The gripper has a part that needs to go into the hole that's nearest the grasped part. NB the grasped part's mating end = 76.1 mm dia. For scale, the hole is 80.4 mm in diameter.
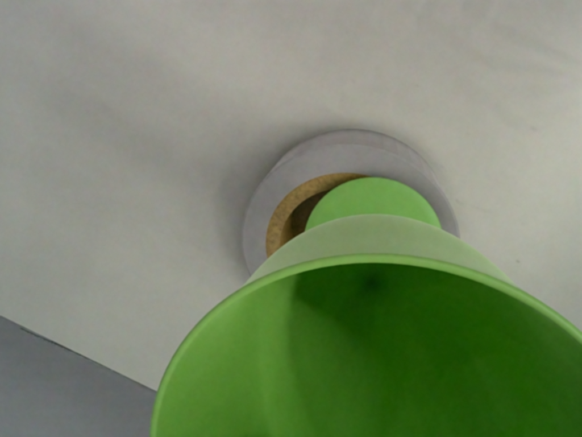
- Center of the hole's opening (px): (345, 251)
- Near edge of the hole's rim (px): (349, 188)
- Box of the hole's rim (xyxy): [280, 188, 415, 308]
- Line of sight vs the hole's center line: 27°
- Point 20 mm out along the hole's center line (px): (343, 268)
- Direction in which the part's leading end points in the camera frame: [0.18, -0.18, 0.97]
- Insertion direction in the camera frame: [0.18, -0.38, 0.91]
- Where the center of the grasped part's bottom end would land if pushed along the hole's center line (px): (371, 236)
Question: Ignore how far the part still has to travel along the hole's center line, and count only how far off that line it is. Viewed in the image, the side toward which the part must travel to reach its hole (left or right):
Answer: Left
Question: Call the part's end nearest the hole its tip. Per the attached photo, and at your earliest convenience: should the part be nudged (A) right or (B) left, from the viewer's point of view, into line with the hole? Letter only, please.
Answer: B
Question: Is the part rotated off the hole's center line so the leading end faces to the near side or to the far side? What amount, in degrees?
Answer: 12° to the far side
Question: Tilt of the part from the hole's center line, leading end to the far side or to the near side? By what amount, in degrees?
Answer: 12° to the far side
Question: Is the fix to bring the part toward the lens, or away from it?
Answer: Away from the lens, 11.6 mm.
